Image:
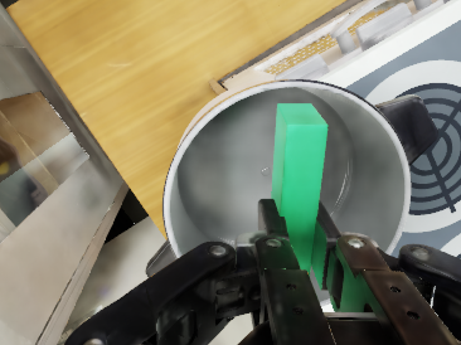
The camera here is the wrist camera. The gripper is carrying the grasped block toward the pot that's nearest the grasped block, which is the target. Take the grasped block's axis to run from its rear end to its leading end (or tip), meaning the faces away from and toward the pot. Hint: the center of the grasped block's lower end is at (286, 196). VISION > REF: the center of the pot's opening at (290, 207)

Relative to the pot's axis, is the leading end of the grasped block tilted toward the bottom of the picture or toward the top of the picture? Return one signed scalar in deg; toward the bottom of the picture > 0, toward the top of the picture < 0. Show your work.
Leading end at (286, 196)
20 mm back along its center line: (294, 220)
If it were straight, that would be at (298, 214)
The difference has a component of 6.3 px toward the bottom of the picture
At about 2.22 px/mm, that's 6.3 / 2.22 = 2.8 mm
Its rear end leans asin(2.8 / 20) = 8° that way, so its leading end points toward the top of the picture
=> -8
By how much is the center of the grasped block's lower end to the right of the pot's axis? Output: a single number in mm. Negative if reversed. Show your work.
Leading end at (286, 196), pot at (290, 207)
Gap along the axis ≈ 8.6 mm
Pushed straight in, it lands at (281, 190)
Its miss has a component of 9.5 px to the left
Scale that way ≈ 2.0 px/mm
Offset = 9.5 / 2.0 = 4.8 mm
=> -4.8
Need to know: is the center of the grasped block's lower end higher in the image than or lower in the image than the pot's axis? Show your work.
Leading end at (286, 196), pot at (290, 207)
Gap along the axis ≈ 8.6 mm
Pushed straight in, it lands at (281, 190)
Its miss has a component of 17.5 px toward the top of the picture
Scale that way ≈ 1.91 px/mm
Offset = 17.5 / 1.91 = 9.2 mm
=> Higher
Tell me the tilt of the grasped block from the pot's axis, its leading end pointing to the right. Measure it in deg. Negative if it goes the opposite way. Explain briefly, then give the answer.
Leading end at (286, 196)
20 mm back along its center line: (294, 220)
If it were straight, that would be at (298, 214)
The difference has a component of 4.2 px to the left
At about 2.35 px/mm, that's 4.2 / 2.35 = 1.8 mm
Its rear end leans asin(1.8 / 20) = 5° that way, so its leading end points to the right
=> 5
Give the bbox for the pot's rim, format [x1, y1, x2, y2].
[169, 87, 406, 311]
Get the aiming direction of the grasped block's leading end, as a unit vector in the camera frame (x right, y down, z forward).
[0.01, -0.38, 0.93]
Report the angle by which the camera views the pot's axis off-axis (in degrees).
28 deg
